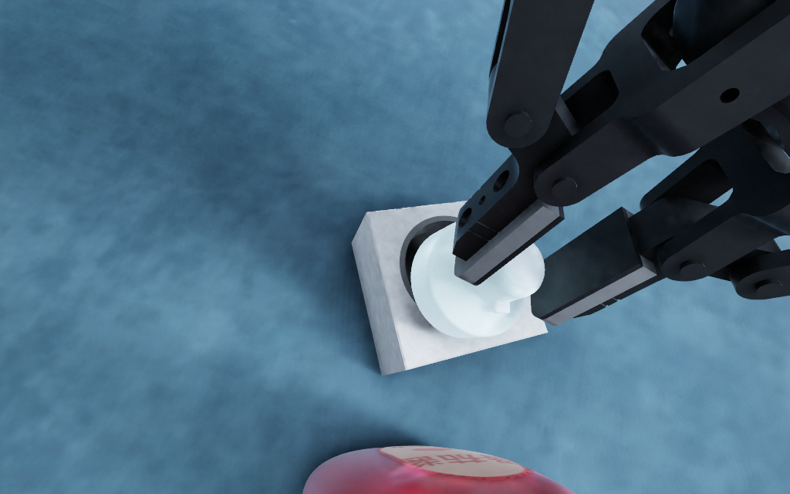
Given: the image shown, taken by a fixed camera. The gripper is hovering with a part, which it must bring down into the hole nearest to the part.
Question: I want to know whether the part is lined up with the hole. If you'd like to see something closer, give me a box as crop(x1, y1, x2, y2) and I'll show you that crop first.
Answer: crop(310, 170, 590, 450)
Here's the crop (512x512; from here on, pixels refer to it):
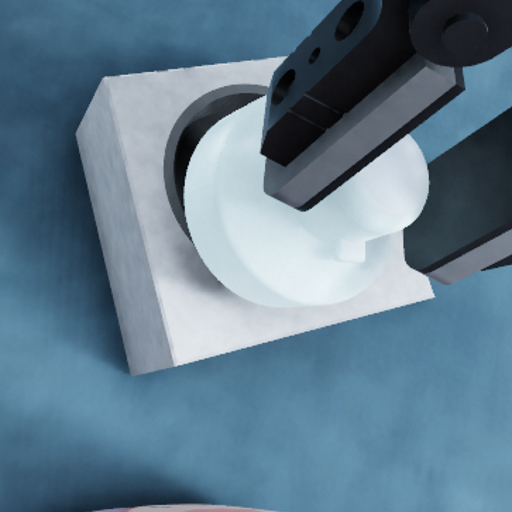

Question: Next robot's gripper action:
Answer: Swing the part's tail end 7.3° left and 5.9° up in the image, pivoting on its leading end. Move the part 5 mm right and 11 mm up in the image. Then guide it straight in.

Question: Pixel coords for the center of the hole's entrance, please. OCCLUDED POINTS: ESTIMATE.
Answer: [262, 178]

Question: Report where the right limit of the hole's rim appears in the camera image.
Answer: [345, 185]

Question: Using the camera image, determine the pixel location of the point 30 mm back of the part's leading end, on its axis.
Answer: [367, 177]

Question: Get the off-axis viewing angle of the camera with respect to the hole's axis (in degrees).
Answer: 30.4°

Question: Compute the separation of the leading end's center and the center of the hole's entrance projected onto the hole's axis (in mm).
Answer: 15 mm

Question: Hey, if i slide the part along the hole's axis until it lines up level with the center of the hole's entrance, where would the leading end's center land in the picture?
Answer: [245, 222]

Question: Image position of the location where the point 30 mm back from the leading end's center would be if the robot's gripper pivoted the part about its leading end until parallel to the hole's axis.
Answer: [346, 158]

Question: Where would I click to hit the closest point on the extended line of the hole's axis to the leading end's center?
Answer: [290, 157]
